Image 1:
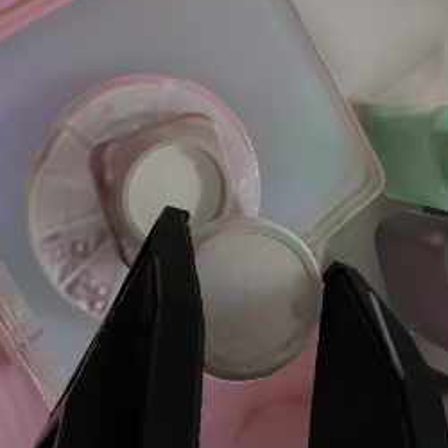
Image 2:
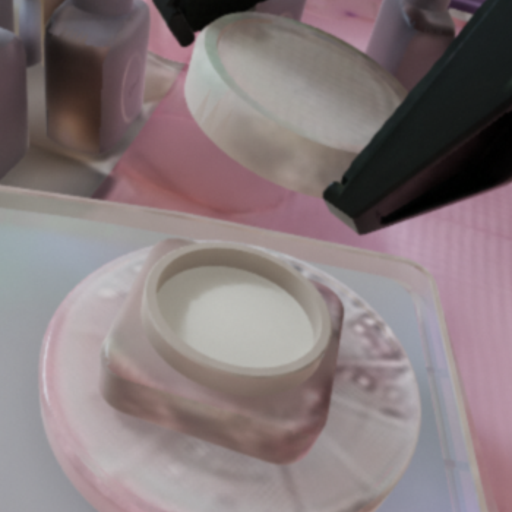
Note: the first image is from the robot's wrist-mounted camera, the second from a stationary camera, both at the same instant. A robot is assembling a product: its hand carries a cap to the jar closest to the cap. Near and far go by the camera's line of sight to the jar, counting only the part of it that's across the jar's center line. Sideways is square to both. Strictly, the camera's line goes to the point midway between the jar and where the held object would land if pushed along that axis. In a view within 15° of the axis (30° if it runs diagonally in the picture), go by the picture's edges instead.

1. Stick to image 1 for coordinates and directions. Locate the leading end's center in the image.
[238, 292]
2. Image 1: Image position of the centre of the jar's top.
[179, 193]
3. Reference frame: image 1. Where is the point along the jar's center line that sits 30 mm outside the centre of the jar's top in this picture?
[238, 217]
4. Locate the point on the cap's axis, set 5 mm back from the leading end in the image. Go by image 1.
[245, 300]
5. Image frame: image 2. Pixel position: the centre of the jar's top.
[238, 302]
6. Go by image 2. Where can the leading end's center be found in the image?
[295, 122]
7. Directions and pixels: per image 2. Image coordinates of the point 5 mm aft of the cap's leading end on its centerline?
[310, 88]
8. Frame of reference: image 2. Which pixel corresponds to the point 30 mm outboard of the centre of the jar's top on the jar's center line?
[299, 88]
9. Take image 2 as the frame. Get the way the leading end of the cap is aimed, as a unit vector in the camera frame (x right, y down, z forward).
[-0.30, 0.59, 0.75]
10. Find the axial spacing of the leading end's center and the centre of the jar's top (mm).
17.6 mm
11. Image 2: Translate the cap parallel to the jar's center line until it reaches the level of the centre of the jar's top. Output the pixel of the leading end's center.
[264, 227]
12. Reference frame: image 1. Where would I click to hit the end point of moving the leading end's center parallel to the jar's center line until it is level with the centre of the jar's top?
[203, 270]
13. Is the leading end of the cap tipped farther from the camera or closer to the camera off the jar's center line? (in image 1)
farther
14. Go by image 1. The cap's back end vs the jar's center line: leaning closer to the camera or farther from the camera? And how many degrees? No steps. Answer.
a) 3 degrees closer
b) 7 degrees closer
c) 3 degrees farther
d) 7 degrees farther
b
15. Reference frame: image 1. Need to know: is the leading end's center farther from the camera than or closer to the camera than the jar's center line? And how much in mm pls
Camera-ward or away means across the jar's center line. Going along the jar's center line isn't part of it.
farther, 13.3 mm
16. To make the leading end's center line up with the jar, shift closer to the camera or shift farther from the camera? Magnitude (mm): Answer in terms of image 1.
closer, 13.3 mm
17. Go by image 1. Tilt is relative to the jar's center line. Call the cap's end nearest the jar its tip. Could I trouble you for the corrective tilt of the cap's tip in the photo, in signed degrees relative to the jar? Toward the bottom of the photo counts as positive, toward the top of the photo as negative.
+4°
